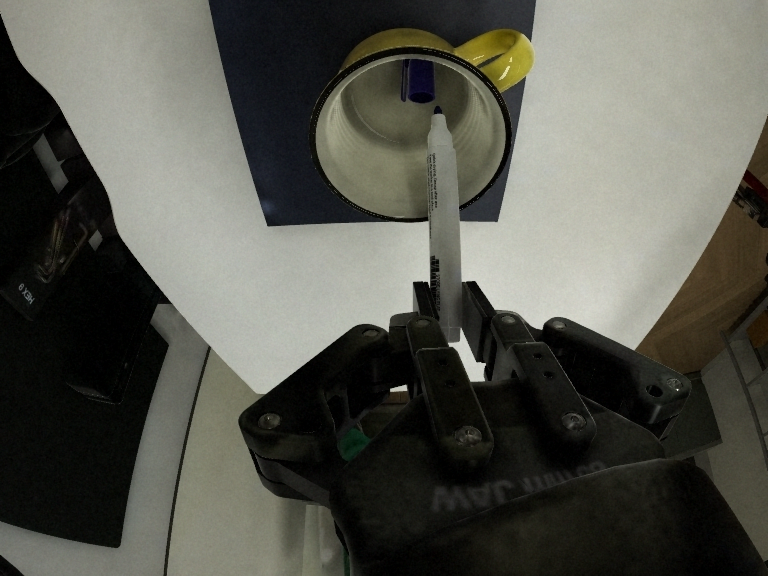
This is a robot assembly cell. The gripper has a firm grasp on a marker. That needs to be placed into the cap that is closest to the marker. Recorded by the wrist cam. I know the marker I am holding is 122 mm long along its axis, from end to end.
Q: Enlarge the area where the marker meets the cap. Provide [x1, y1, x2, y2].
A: [370, 40, 490, 160]
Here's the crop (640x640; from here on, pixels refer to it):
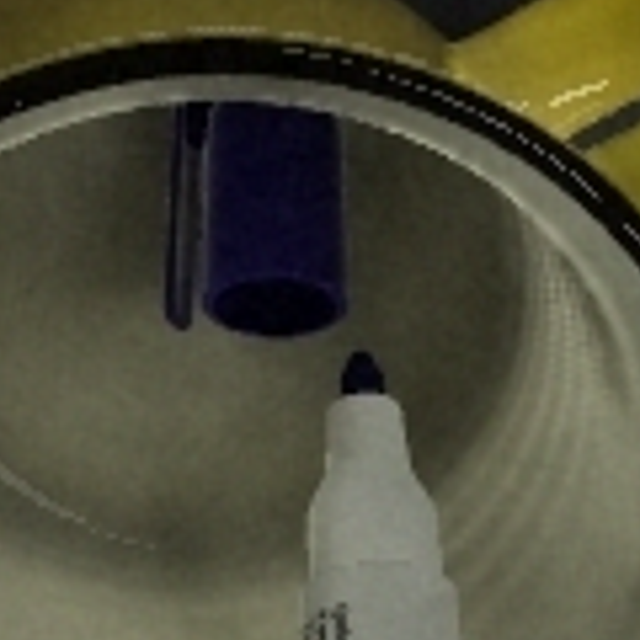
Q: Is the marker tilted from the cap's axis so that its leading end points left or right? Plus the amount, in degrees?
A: left, 3°
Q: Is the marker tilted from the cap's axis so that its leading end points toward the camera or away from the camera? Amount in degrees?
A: away, 7°
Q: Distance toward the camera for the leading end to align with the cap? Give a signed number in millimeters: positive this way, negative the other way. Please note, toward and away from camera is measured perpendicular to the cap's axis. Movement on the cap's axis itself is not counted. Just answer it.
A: -9
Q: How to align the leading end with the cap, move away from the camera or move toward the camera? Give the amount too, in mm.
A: away, 9 mm
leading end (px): [360, 351]
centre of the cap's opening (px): [274, 307]
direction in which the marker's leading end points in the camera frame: [0.00, -1.00, 0.09]
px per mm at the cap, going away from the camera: 4.3
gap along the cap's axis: 10 mm
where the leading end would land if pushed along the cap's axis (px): [359, 267]
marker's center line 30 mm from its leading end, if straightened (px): [361, 626]
